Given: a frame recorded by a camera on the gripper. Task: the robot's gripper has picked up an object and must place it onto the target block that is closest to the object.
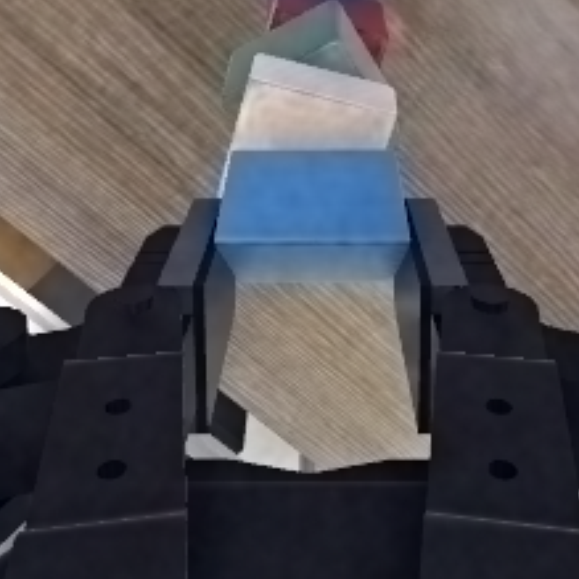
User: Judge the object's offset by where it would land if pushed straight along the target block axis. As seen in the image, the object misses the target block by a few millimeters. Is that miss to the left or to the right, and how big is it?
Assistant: To the right, 2.1 mm

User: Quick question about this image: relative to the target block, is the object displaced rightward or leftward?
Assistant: It's displaced rightward.

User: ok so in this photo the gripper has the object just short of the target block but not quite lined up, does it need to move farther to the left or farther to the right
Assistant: farther to the left

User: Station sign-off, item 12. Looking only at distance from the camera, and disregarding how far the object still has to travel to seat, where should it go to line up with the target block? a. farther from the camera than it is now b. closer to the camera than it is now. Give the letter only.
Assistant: b

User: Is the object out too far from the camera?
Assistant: Yes

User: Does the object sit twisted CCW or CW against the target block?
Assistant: It sits twisted 16° CCW.

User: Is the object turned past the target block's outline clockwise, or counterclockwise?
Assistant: counterclockwise
